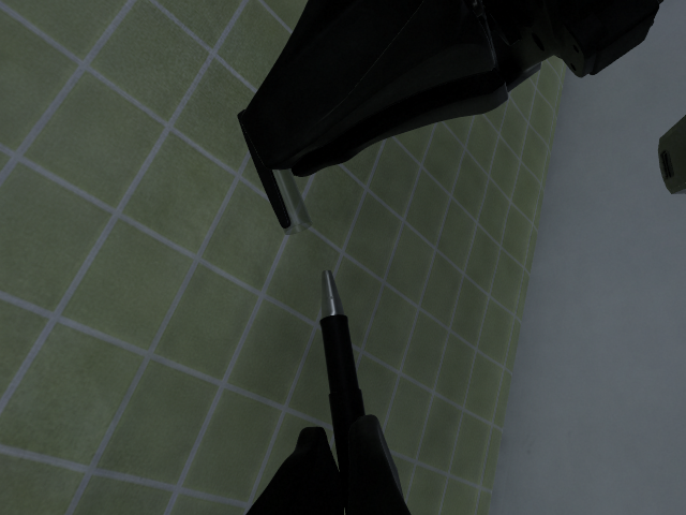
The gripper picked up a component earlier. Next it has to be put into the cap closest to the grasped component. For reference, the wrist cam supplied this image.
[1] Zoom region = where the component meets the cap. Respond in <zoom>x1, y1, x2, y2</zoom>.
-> <zoom>240, 180, 440, 380</zoom>
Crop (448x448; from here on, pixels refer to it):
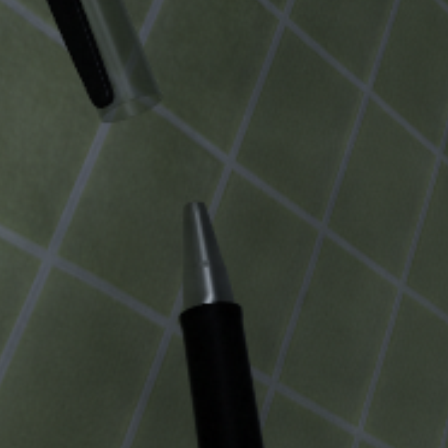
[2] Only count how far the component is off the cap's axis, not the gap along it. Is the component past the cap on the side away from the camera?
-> No
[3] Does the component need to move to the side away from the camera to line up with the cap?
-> Yes
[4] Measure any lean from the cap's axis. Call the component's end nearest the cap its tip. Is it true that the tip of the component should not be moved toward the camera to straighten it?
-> No
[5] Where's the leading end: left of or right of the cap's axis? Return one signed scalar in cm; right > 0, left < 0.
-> +0.3
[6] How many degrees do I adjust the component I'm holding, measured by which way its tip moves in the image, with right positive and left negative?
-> -12°
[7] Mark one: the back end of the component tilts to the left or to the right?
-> left
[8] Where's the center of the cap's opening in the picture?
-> (132, 108)
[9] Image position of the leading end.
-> (194, 205)
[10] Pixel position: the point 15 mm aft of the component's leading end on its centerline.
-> (209, 308)
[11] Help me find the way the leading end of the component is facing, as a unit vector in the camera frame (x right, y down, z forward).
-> [-0.15, -0.91, 0.39]
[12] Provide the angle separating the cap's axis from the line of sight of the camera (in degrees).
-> 76
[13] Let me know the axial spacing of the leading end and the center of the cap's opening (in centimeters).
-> 1.7
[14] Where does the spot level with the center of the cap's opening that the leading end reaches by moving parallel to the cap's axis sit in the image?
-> (149, 93)
